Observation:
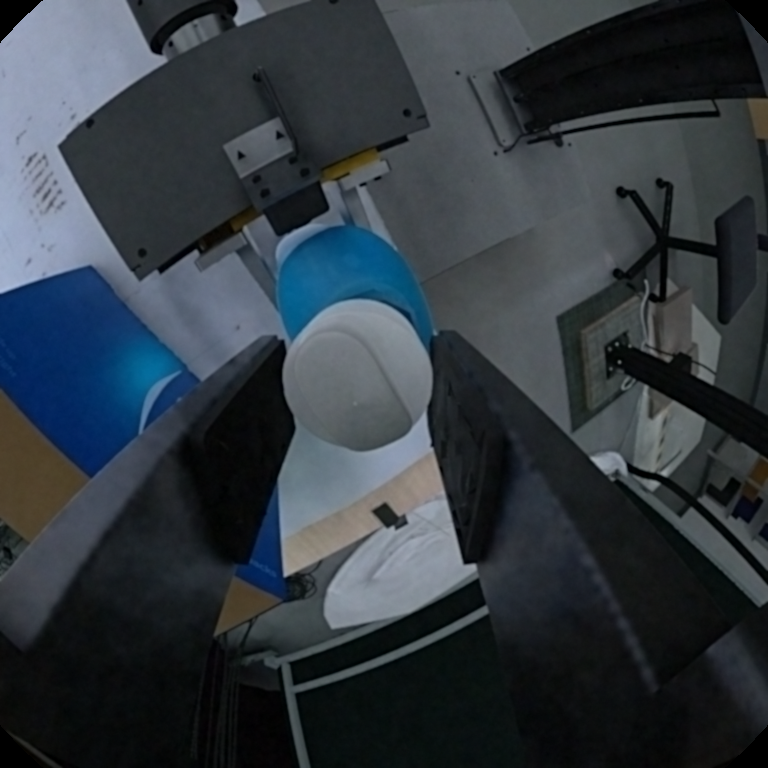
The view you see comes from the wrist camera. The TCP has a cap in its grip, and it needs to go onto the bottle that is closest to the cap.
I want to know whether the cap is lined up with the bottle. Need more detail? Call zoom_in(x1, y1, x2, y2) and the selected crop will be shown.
zoom_in(210, 240, 470, 500)
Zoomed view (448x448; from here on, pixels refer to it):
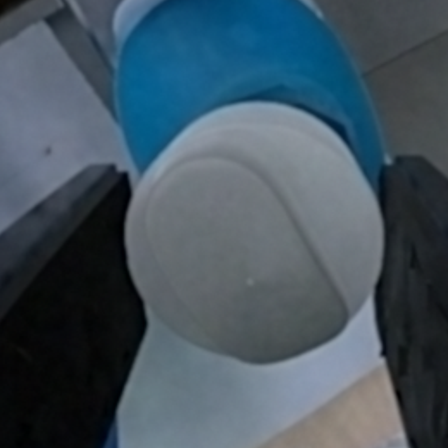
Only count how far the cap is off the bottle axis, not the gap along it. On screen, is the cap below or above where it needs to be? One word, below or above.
below
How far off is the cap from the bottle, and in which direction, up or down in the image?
0.9 mm down
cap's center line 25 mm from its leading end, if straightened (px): (307, 284)
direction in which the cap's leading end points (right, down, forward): [-0.02, -0.39, 0.92]
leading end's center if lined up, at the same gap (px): (317, 197)
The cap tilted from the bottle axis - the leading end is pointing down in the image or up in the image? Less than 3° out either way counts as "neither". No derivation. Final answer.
neither
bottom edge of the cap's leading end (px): (260, 304)
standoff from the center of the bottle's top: 13.5 mm
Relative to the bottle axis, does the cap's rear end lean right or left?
left
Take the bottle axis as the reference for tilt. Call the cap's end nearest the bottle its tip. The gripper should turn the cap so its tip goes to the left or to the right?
So the tip goes to the left.
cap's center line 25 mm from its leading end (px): (249, 283)
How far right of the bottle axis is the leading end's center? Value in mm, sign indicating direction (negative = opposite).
-9.1
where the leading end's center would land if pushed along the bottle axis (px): (240, 181)
